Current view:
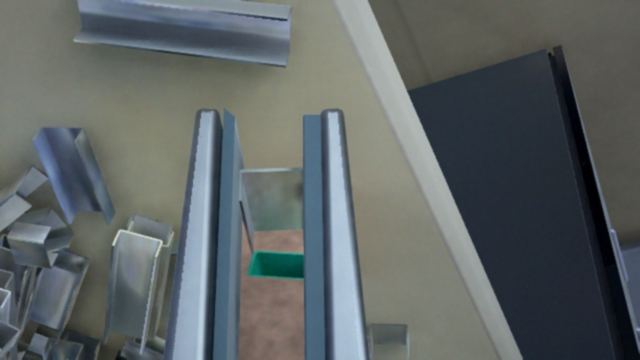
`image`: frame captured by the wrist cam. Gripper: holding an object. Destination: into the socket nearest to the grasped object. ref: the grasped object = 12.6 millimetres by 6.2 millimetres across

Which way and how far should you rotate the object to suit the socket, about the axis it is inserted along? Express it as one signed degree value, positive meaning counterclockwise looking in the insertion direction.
-10°

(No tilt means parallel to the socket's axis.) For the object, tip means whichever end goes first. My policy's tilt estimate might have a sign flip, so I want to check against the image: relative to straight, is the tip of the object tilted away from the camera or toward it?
The tip is tilted away from the camera.

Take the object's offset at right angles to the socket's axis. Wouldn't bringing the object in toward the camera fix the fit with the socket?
No

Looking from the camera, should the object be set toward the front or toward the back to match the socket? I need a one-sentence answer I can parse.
It should be set toward the back.

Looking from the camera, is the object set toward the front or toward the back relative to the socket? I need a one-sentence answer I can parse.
It is set toward the front.
